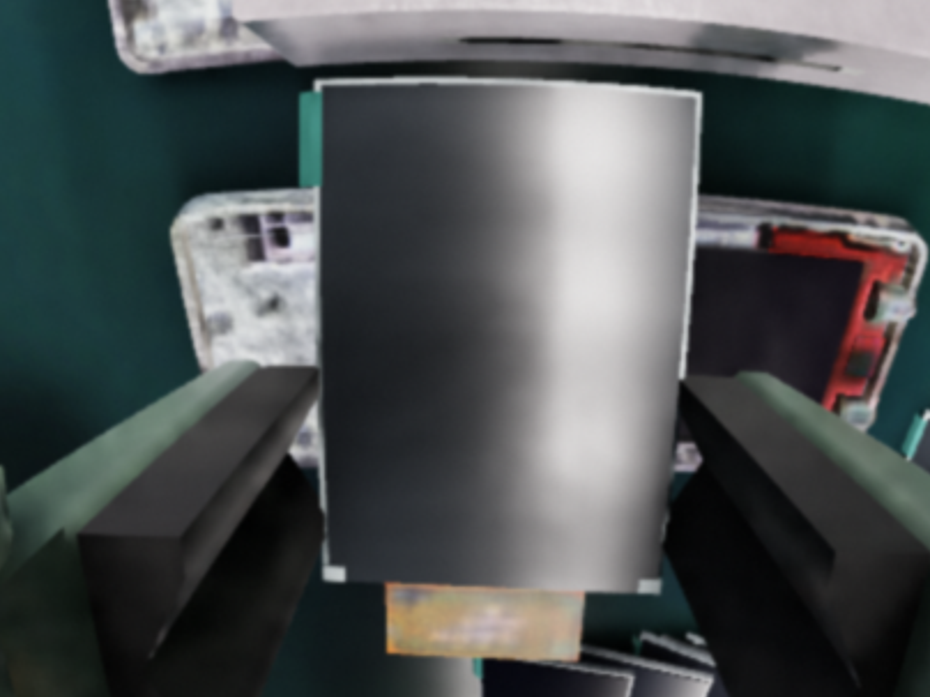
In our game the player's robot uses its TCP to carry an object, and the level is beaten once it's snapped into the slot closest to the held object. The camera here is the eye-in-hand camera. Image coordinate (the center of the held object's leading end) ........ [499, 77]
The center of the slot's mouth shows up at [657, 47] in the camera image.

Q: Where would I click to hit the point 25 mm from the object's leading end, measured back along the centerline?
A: [496, 297]
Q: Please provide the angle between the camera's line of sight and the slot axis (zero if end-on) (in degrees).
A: 78
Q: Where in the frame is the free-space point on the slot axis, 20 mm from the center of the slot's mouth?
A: [655, 217]
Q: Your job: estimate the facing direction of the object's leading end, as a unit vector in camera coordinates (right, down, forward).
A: [0.01, -0.93, -0.36]
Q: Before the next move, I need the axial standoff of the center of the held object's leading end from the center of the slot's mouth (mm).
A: 4.6
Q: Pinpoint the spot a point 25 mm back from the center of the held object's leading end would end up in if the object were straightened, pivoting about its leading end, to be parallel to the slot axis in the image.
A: [498, 297]
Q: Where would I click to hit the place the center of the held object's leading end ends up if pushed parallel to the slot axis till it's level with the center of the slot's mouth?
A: [499, 37]
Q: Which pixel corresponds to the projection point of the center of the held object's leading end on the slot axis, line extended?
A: [657, 86]
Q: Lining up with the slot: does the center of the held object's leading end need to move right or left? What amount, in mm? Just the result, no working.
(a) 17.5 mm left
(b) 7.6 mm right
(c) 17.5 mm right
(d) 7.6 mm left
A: c
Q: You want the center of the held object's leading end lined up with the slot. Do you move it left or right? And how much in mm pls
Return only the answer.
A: 17.5 mm right
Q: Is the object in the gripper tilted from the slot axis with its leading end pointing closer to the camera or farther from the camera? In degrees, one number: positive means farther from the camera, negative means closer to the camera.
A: -1
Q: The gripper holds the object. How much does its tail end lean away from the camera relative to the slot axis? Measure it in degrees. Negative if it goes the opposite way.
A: 1
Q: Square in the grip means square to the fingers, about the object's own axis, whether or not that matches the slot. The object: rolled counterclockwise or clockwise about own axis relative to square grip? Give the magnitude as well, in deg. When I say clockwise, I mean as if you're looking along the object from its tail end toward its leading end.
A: 2° counterclockwise
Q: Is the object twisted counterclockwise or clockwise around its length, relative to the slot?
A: Counterclockwise
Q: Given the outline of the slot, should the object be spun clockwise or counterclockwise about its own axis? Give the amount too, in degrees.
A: 2° clockwise
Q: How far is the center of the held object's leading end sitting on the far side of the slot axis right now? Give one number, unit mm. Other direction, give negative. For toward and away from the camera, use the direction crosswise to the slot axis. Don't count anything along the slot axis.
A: -3.6
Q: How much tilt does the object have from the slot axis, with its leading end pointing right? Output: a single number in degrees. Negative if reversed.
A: 1
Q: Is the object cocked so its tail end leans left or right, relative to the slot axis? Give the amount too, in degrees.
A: 1° left
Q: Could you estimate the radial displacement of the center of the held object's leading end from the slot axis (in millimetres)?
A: 17.9
